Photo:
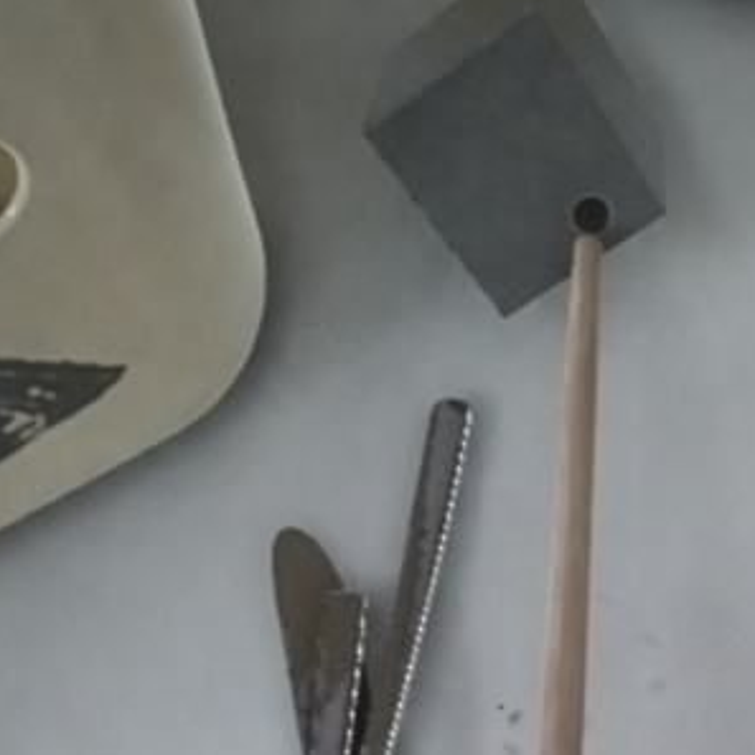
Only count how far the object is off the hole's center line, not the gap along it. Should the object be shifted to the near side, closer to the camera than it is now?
Yes

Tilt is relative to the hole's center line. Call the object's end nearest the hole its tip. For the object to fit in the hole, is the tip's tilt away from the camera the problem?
No
